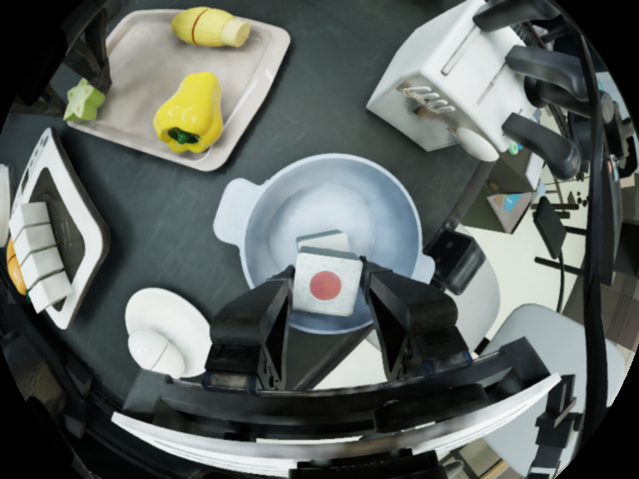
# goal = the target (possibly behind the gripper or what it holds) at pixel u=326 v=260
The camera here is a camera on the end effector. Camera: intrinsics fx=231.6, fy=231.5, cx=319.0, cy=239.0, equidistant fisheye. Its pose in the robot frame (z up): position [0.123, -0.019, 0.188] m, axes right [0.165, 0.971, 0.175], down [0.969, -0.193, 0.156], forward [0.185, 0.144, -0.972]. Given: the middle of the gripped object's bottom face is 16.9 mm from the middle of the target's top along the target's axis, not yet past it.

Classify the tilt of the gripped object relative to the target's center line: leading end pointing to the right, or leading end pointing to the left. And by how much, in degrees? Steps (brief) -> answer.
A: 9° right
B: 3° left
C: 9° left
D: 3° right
Leading end at [324, 275]
20 mm back along its center line: [326, 285]
If it were straight, that would be at [331, 285]
The difference has a component of 5.2 px to the left
At about 1.67 px/mm, that's 5.2 / 1.67 = 3.1 mm
Its rear end leans asin(3.1 / 20) = 9° that way, so its leading end points to the right
Final answer: A
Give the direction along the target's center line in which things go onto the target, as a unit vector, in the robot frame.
[0.00, 0.00, -1.00]
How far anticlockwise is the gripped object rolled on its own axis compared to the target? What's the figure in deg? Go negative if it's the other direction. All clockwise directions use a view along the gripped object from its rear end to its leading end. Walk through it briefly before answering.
Across its leading end, its midline runs from [296, 271] to [352, 278]
Matched to the target, that would run from [297, 279] to [352, 270]
So it's rolled about 18° clockwise
Final answer: -18
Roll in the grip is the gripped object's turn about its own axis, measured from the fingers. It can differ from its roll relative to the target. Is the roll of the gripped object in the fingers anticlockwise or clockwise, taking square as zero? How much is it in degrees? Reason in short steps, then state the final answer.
Across its leading end, its midline runs from [296, 271] to [352, 278]
Square in the fingers, that would run from [296, 276] to [352, 272]
So it's rolled about 12° clockwise
Final answer: 12° clockwise
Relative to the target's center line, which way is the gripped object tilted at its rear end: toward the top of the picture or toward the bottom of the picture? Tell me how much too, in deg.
0°
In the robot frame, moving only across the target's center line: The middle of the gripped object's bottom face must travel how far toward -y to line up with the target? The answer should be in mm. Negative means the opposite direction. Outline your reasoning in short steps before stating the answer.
Move to the right ≈ 4.6 mm, along [0.17, 0.99, 0.00]
Move toward the bottom of the picture ≈ -5.4 mm, along [0.99, -0.17, 0.00]
y: 4.6 × 0.99 + -5.4 × -0.17 = 5.5 mm
Final answer: -5.5
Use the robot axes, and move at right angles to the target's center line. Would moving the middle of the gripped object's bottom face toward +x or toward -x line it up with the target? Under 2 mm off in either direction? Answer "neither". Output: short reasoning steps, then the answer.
Move to the right ≈ 4.6 mm, along [0.17, 0.99, 0.00]
Move toward the bottom of the picture ≈ -5.4 mm, along [0.99, -0.17, 0.00]
x: 4.6 × 0.17 + -5.4 × 0.99 = -4.6 mm
Final answer: -x
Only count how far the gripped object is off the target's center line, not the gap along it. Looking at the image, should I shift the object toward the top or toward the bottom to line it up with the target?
Shift it toward the top of the image.
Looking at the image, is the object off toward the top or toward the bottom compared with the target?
It's off toward the bottom of the image.
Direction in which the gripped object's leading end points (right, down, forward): [-0.02, -0.16, 0.99]
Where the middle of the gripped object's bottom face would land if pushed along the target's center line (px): [320, 268]
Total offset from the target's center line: 7.1 mm
